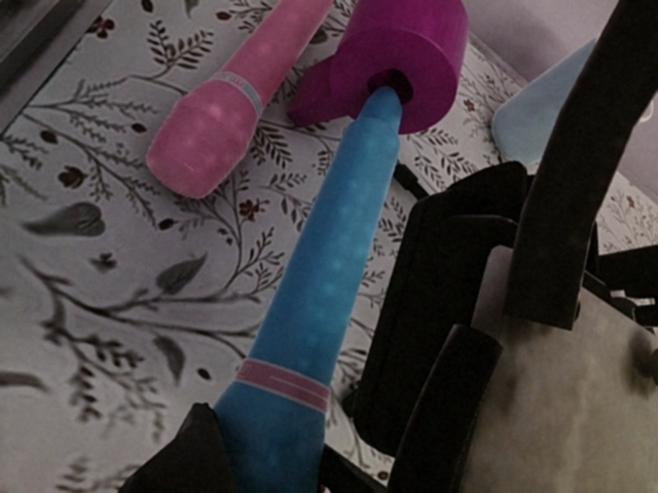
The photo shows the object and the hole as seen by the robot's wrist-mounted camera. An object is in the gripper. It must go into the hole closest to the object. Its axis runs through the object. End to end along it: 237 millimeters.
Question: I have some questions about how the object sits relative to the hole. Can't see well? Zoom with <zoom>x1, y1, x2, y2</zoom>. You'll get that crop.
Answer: <zoom>290, 0, 470, 180</zoom>
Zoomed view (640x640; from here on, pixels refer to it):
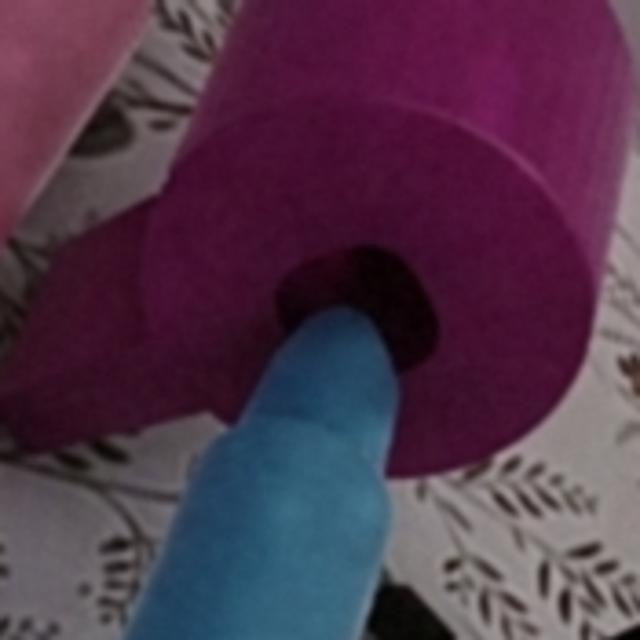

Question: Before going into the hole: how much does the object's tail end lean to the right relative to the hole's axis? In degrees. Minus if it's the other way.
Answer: -2

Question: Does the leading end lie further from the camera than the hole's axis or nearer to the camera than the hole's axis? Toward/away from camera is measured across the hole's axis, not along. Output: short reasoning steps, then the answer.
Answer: Leading end at (346, 350), hole at (356, 318)
Gap along the axis ≈ 4.5 mm
Pushed straight in, it lands at (352, 331)
Its miss has a component of 13.9 px further from the camera
Scale that way ≈ 4.82 px/mm
Offset = 13.9 / 4.82 = 2.9 mm
So: further

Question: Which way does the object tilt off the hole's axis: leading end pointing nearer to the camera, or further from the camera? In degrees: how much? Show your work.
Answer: If it were straight, the object would be seen about 43° from end-on
It's seen about 39° from end-on
Its tail end leans 43 - 39 = 4° nearer to the camera, so its leading end points further from the camera
So: 4 degrees further

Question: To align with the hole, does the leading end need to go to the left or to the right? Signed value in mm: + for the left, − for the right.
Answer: 0.0
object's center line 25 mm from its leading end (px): (309, 452)
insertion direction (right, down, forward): [0.29, -0.88, 0.39]
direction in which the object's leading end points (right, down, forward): [0.31, -0.84, 0.45]
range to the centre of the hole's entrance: 23.7 cm
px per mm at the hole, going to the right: 6.0
